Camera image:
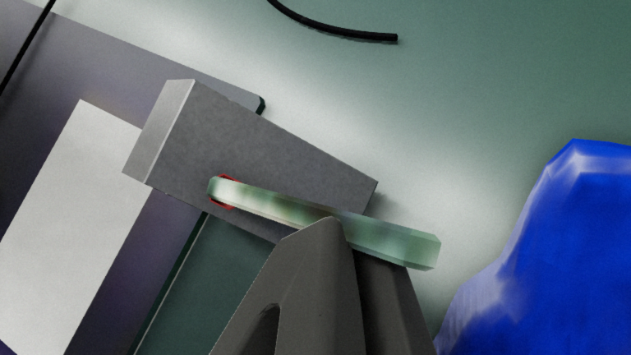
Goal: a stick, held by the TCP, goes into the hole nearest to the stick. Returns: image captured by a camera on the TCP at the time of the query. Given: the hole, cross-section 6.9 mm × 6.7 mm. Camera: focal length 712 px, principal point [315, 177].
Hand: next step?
Turn the stick 11 degrees clockwise, as seen from its rear end. Shift the stick 5.0 mm away from the viewer. Then guide it straight in.
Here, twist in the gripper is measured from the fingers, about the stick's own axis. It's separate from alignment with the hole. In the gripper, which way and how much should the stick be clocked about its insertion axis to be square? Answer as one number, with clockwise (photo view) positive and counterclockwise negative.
13°
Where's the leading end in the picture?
[218, 188]
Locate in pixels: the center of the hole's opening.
[226, 191]
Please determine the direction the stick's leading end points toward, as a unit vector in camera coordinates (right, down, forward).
[-0.46, -0.09, 0.88]
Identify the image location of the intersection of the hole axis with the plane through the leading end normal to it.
[237, 196]
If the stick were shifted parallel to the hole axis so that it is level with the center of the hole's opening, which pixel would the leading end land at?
[207, 184]
